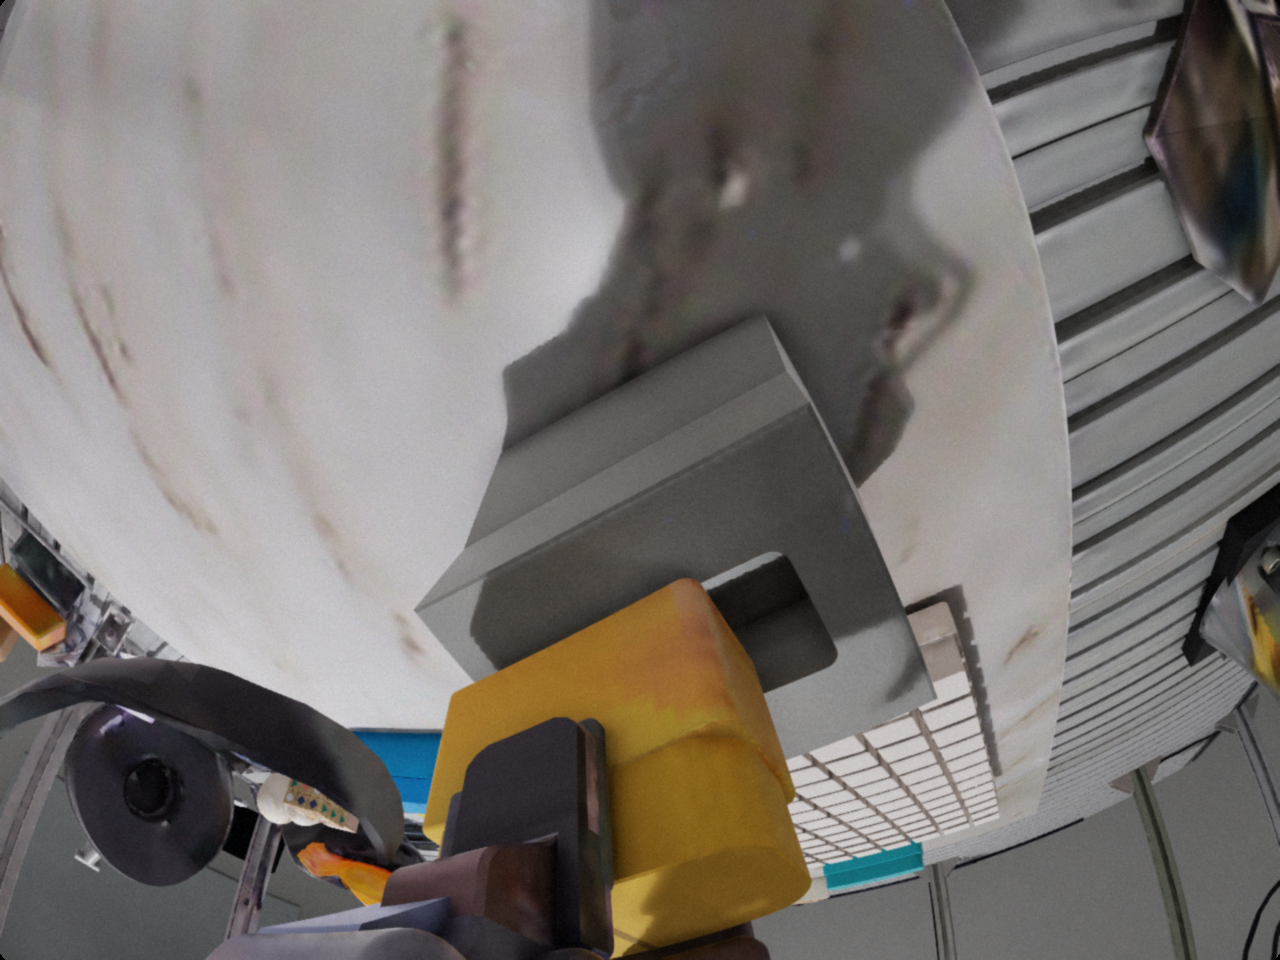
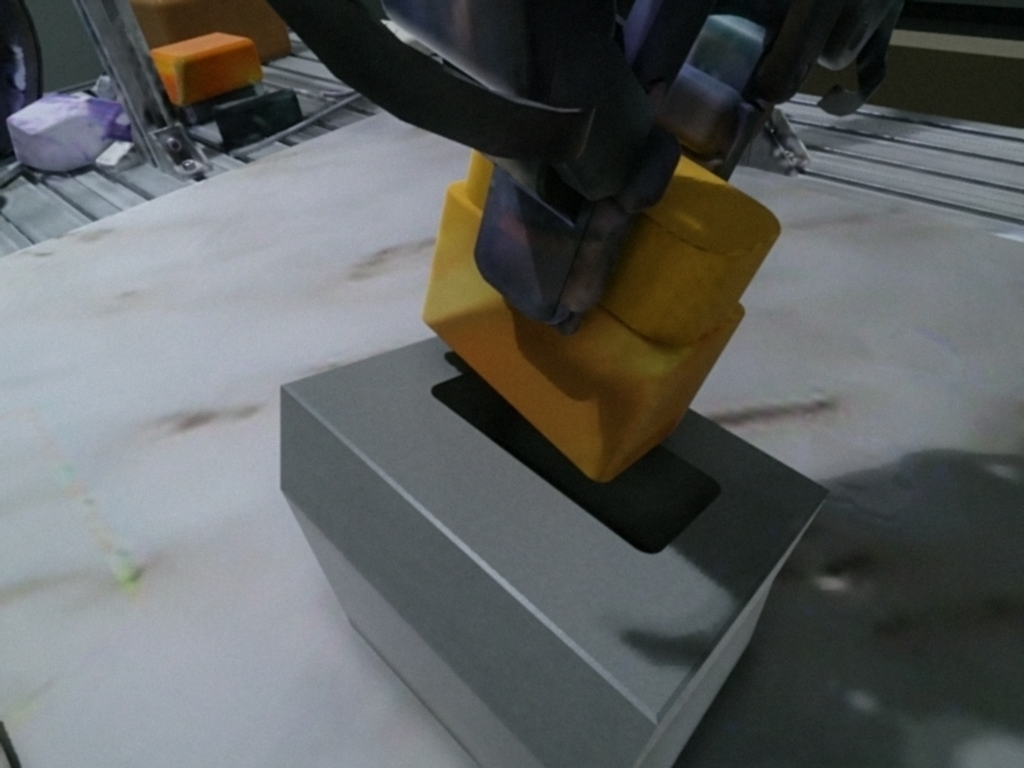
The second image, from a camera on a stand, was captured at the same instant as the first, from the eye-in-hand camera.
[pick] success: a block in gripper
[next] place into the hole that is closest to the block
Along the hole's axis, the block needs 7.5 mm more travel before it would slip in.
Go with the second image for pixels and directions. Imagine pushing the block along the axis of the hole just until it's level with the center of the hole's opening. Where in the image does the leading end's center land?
(538, 394)
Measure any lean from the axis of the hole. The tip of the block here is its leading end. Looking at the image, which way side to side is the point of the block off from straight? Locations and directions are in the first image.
Left
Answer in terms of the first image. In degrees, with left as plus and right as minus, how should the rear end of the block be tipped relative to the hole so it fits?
+12°
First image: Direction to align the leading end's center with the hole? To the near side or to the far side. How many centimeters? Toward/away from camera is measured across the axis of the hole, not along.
near side, 0.50 cm
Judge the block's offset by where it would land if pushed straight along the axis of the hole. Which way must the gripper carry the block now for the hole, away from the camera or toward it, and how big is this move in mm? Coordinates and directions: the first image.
Toward the camera, 5.0 mm.
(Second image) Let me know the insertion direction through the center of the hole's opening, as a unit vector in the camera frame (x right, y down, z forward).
[-0.20, 0.82, 0.53]
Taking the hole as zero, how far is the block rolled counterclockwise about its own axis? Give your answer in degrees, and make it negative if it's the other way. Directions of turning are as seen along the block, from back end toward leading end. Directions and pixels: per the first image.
-1
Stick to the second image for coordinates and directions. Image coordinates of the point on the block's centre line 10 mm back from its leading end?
(556, 340)
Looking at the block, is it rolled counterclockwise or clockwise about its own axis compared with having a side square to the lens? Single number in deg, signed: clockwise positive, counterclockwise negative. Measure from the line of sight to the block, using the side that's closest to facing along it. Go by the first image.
-32
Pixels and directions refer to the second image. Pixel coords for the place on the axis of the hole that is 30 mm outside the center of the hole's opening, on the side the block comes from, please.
(606, 326)
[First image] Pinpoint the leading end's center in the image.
(598, 688)
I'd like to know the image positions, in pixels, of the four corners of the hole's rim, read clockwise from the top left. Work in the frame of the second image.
(423, 389), (516, 353), (727, 487), (651, 560)
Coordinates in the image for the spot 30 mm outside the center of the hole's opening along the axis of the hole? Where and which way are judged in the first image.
(668, 766)
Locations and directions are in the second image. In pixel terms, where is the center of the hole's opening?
(571, 436)
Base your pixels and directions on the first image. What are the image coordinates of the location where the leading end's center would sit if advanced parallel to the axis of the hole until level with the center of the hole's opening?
(604, 667)
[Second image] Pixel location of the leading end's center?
(545, 369)
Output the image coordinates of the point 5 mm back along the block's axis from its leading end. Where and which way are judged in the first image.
(599, 704)
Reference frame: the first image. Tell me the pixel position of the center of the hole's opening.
(679, 664)
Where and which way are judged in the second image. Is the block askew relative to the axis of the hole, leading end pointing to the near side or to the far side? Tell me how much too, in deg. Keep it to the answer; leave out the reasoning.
far side, 11°
